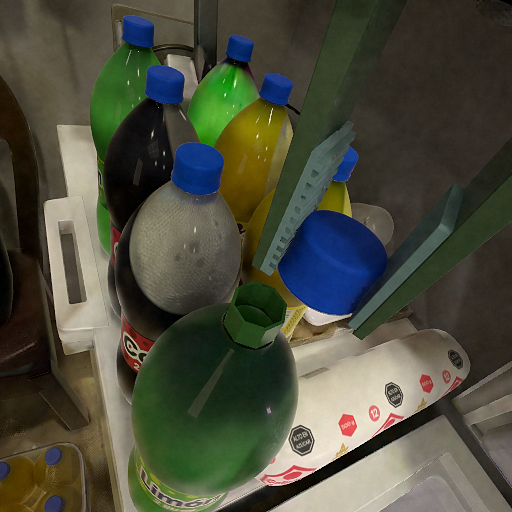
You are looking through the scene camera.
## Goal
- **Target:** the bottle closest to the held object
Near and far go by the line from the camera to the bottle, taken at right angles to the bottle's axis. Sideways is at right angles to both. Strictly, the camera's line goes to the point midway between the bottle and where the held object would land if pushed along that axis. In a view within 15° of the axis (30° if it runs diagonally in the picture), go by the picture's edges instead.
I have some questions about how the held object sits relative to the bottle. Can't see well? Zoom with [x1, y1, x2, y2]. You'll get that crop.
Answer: [170, 230, 430, 490]
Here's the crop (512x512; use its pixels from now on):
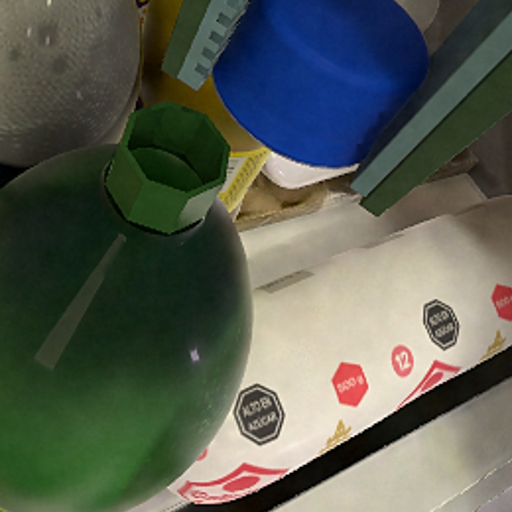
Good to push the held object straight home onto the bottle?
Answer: No. Swing the held object's back end 4.3° toward the camera, pivoting on its bottom. Move the held object 14.9 mm left and 4.5 mm away from the camera. Then slide it straight on.
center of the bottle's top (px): [176, 147]
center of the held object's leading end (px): [296, 93]
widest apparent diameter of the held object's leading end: 185 px
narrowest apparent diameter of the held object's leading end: 112 px
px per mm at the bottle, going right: 4.7
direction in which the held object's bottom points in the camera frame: [-0.33, 0.69, 0.64]
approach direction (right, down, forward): [-0.27, 0.67, 0.69]
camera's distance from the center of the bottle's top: 14.8 cm
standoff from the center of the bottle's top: 34.4 mm
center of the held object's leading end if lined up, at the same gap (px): [229, 37]
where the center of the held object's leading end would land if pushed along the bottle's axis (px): [230, 197]
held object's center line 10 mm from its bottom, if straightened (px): [321, 55]
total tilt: 4.7°
